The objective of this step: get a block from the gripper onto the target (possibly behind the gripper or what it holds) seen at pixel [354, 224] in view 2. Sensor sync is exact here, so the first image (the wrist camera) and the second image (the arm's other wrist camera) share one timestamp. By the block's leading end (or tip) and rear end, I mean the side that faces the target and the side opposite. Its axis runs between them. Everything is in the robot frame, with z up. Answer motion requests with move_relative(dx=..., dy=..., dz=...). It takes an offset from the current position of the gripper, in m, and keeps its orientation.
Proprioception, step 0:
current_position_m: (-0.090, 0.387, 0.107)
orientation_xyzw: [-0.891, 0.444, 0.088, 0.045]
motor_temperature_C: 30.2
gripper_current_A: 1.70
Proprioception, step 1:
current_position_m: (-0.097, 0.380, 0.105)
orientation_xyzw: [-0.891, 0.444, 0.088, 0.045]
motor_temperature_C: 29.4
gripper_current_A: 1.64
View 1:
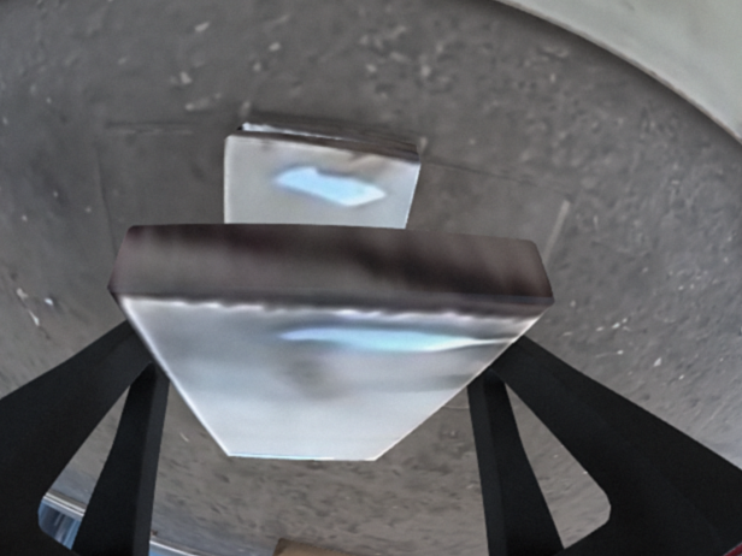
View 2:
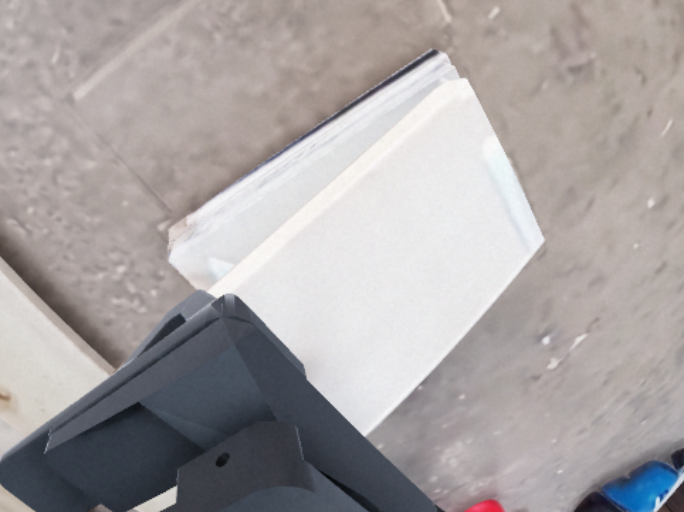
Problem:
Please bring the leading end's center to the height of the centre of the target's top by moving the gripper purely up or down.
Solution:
move_relative(dx=0.000, dy=0.000, dz=-0.059)

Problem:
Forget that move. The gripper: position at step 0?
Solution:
(-0.090, 0.387, 0.107)
